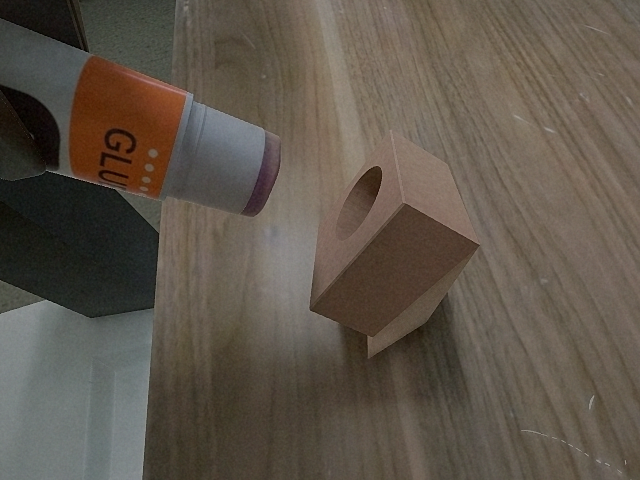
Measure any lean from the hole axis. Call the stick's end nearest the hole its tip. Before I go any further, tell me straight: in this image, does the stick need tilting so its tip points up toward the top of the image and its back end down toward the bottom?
No

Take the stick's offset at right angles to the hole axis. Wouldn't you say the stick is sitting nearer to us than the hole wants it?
Yes

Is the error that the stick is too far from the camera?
No

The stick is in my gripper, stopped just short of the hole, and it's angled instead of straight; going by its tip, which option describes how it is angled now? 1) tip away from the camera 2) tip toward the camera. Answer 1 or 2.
1

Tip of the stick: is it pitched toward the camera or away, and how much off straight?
Away, 10.5°

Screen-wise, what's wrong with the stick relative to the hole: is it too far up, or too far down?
It's too far down on the screen.
